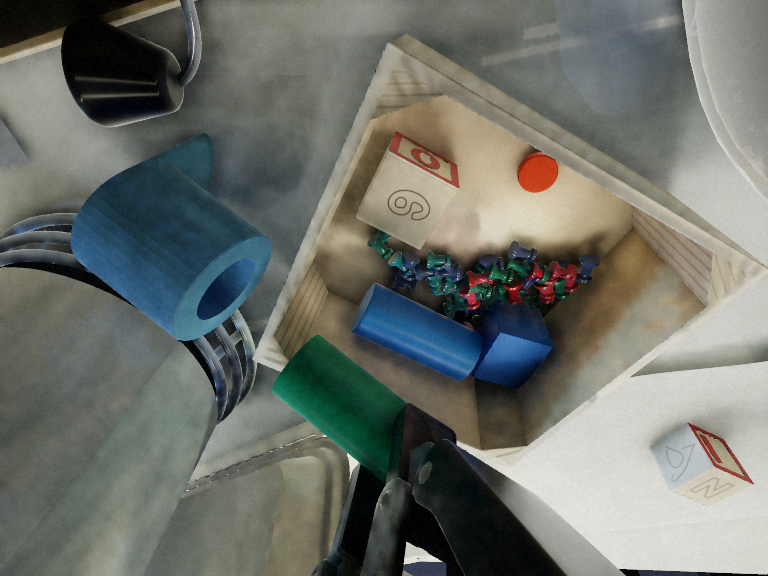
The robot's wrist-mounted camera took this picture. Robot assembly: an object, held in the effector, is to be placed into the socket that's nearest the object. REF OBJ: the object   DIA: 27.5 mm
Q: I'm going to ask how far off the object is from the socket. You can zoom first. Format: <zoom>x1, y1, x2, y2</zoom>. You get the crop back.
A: <zoom>140, 180, 450, 490</zoom>
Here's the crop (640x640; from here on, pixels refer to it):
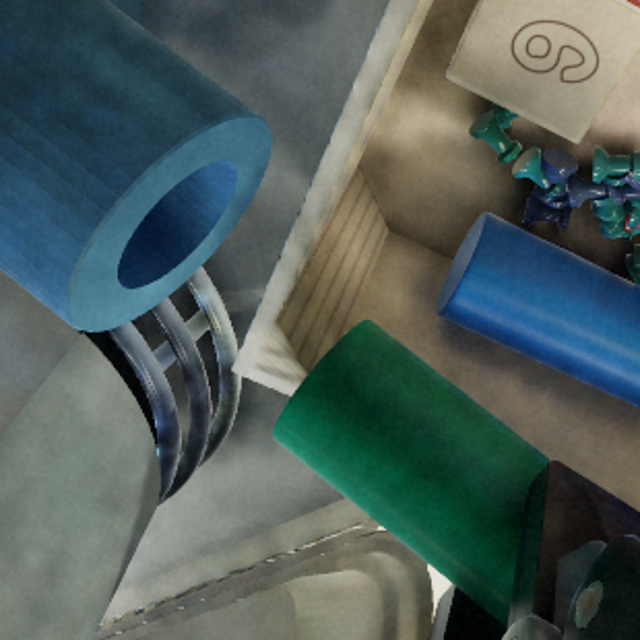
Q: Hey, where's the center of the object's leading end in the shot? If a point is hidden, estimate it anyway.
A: x=321, y=375
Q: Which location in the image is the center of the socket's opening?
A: x=180, y=225
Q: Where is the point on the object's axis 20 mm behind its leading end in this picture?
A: x=405, y=442
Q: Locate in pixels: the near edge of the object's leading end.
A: x=310, y=369
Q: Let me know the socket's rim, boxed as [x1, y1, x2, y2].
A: [117, 161, 236, 288]
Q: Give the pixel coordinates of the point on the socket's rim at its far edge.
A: x=201, y=243
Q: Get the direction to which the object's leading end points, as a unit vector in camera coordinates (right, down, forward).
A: [-0.80, -0.60, 0.09]
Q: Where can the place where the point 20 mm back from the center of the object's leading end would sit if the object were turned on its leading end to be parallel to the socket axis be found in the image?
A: x=405, y=441
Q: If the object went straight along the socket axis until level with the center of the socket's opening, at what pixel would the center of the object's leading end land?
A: x=164, y=253
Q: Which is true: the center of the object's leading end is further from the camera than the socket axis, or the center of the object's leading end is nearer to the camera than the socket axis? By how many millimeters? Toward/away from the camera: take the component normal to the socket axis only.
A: further, 3.6 mm
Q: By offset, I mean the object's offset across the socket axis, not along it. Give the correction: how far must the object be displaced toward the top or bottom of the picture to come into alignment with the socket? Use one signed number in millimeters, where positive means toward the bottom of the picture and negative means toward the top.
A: -5.9 mm
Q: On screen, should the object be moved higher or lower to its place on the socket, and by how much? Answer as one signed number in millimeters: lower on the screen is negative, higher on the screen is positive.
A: +5.9 mm
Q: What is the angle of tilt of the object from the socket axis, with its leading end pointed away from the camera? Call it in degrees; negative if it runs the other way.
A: +1
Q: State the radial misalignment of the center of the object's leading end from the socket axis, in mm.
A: 7.0 mm
